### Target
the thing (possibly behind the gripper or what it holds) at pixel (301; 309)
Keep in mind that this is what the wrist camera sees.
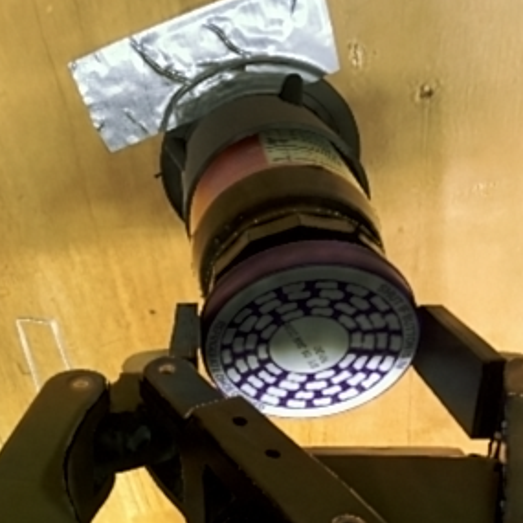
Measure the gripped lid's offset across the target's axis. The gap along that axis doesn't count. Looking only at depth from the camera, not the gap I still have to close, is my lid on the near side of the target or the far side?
It's on the far side.
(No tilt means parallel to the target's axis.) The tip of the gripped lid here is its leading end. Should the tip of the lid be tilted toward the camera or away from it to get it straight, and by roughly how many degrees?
Away from the camera, 5°
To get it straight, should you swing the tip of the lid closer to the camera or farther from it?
farther
